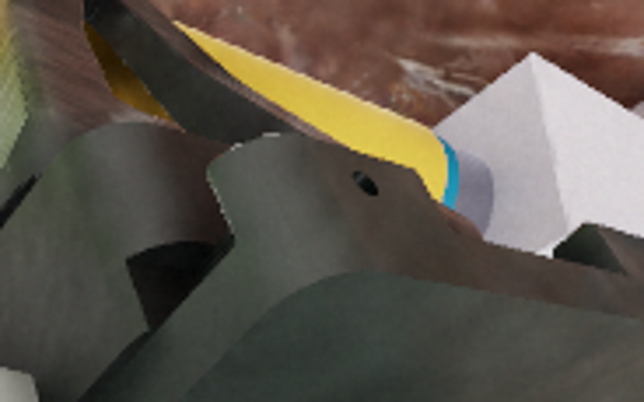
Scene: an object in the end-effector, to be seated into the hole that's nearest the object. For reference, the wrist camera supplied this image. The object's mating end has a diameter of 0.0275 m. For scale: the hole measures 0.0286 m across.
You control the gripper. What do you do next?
Move the object 4 mm away from the viewer. Then guide it straight in.
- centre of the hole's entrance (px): (442,215)
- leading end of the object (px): (414,200)
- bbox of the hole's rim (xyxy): [394, 150, 494, 283]
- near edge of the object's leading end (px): (453,218)
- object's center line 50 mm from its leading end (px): (198,101)
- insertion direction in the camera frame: [0.76, 0.32, 0.56]
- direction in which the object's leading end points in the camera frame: [0.75, 0.32, 0.57]
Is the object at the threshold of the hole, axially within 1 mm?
no
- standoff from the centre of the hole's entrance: 11 mm
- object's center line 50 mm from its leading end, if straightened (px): (196,103)
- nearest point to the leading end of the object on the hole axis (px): (402,198)
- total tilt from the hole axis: 1°
